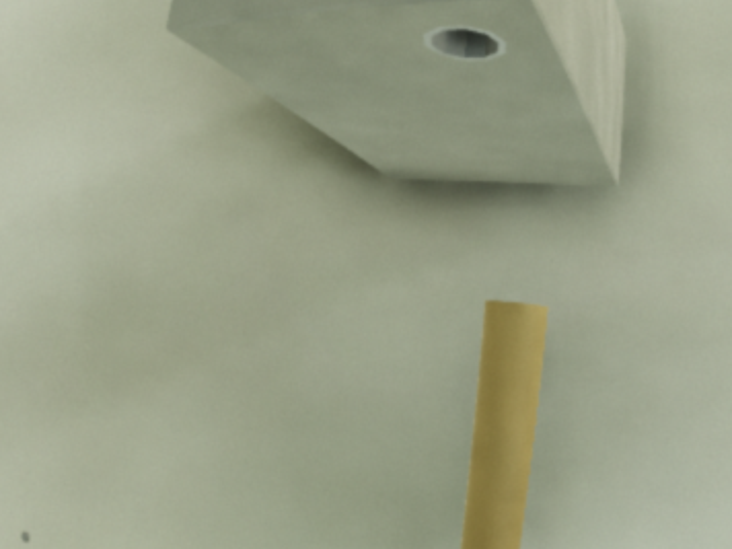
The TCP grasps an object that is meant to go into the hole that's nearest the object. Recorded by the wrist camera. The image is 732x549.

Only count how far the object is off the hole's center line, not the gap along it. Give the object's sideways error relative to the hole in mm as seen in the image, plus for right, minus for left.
+8 mm
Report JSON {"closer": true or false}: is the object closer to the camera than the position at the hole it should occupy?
{"closer": true}
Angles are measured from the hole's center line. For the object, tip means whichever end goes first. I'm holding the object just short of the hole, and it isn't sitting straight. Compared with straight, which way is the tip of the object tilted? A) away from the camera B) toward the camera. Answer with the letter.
B
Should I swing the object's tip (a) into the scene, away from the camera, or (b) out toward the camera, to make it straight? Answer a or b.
a
